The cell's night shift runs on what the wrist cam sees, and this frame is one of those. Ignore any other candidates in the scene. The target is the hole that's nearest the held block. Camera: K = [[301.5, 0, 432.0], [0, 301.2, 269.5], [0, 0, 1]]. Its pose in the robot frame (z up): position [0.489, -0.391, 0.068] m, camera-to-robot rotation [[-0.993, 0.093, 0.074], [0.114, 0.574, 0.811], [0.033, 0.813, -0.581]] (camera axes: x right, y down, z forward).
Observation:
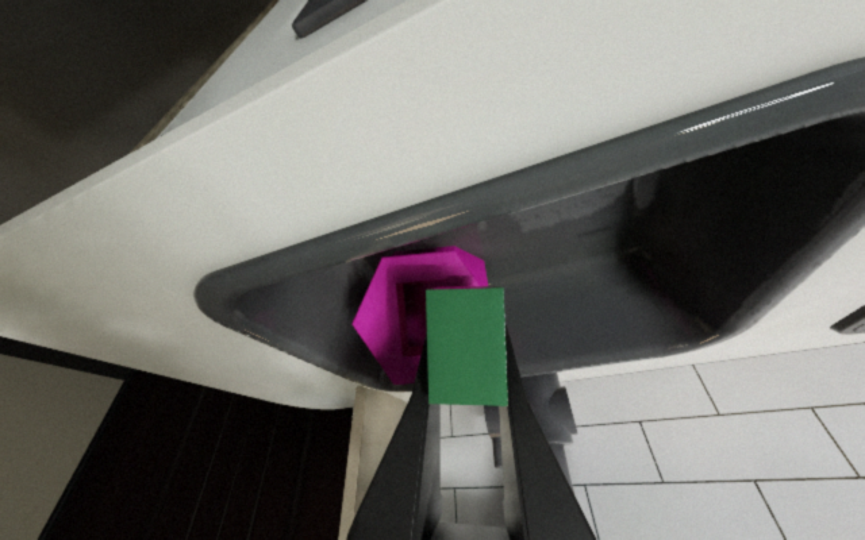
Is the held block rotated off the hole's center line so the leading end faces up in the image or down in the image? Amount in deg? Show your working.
Leading end at [467, 328]
30 mm back along its center line: [466, 342]
If it were straight, that would be at [470, 344]
The difference has a component of 1.9 px up in the image
At about 2.85 px/mm, that's 1.9 / 2.85 = 0.7 mm
Its tail end leans asin(0.7 / 30) = 1° that way, so its leading end points down in the image
Answer: down, 1 degree
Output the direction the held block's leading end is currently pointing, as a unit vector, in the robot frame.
[-0.05, 0.84, -0.55]
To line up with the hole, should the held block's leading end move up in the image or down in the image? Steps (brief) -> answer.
Leading end at [467, 328], hole at [424, 317]
Gap along the axis ≈ 21.9 mm
Pushed straight in, it lands at [465, 321]
Its miss has a component of 2.8 px down in the image
Scale that way ≈ 1.9 px/mm
Offset = 2.8 / 1.9 = 1.5 mm
Answer: up
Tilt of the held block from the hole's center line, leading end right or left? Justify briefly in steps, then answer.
Leading end at [467, 328]
30 mm back along its center line: [466, 342]
If it were straight, that would be at [470, 344]
The difference has a component of 4.7 px left
At about 2.86 px/mm, that's 4.7 / 2.86 = 1.6 mm
Its tail end leans asin(1.6 / 30) = 3° that way, so its leading end points right
Answer: right
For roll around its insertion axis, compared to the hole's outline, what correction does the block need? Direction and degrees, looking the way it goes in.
Counterclockwise 4°
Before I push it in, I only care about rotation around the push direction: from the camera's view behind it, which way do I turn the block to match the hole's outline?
Counterclockwise
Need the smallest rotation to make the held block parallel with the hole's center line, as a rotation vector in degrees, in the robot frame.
[-2, -2, -2]
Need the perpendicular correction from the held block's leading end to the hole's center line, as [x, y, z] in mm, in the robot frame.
[21.7, -2.0, -2.8]
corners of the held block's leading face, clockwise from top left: [437, 287], [495, 285], [498, 372], [439, 371]
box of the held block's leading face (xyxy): [437, 285, 498, 372]
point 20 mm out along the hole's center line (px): [419, 324]
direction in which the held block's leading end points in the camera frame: [0.13, 0.03, 0.99]
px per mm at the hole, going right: 1.9
